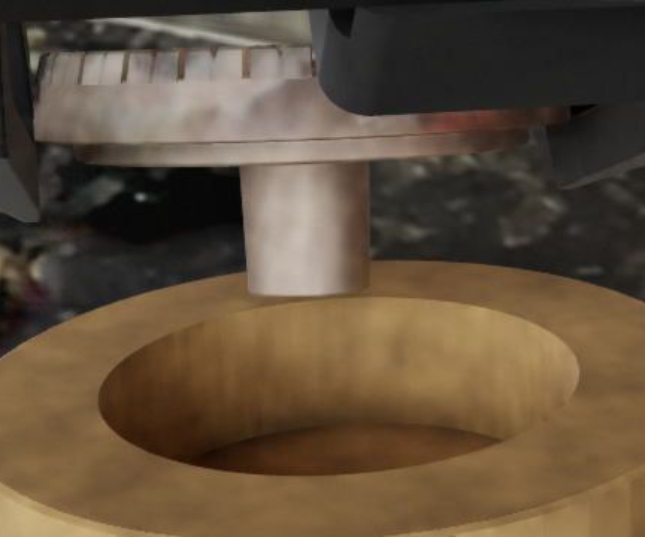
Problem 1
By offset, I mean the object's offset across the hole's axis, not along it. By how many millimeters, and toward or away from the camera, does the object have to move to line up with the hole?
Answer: 11.3 mm toward the camera.
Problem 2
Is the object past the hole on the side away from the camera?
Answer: Yes
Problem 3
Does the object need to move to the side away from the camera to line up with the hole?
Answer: No
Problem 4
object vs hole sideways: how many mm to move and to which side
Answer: 3.6 mm, right
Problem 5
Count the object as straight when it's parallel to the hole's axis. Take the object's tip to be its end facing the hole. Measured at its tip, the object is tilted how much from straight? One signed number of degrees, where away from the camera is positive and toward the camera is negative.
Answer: -12°
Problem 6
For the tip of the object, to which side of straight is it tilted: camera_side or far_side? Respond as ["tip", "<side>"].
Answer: ["tip", "camera_side"]
